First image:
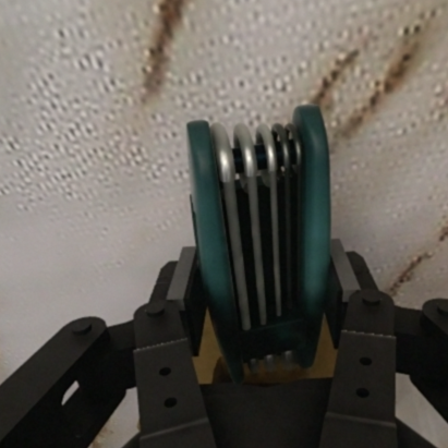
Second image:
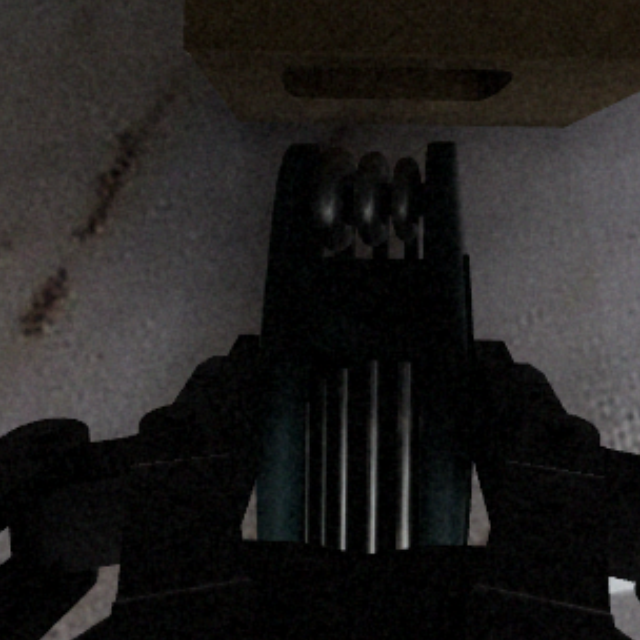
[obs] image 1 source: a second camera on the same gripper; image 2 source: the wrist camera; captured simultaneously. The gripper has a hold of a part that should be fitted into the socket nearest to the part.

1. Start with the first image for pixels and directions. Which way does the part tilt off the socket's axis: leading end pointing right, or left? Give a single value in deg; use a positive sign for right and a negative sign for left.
-1

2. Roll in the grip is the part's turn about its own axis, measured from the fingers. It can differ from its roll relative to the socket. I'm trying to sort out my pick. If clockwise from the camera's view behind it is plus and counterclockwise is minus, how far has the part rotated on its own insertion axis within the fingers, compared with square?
-12°

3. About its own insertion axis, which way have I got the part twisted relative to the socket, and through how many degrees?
Counterclockwise, through 16 degrees.

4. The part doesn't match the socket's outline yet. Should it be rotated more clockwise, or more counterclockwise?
It should be rotated more clockwise.

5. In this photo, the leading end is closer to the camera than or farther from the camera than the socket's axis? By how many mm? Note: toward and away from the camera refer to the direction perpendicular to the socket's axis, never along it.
0 mm
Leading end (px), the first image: (269, 365)
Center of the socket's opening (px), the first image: (261, 381)
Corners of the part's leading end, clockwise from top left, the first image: (228, 363), (302, 346), (310, 366), (233, 384)
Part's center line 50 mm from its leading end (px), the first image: (264, 285)
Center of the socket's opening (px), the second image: (394, 85)
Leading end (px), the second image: (372, 143)
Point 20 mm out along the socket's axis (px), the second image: (393, 182)
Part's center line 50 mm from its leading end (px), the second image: (367, 388)
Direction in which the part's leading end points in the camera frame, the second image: [0.02, -1.00, 0.03]
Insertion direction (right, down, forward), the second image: [0.01, -1.00, 0.02]
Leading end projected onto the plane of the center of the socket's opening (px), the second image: (372, 85)
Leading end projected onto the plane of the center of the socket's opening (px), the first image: (270, 380)

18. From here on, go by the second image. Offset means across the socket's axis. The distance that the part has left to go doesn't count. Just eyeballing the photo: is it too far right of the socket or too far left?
It's too far left.

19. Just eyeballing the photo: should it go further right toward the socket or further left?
It should go further right.
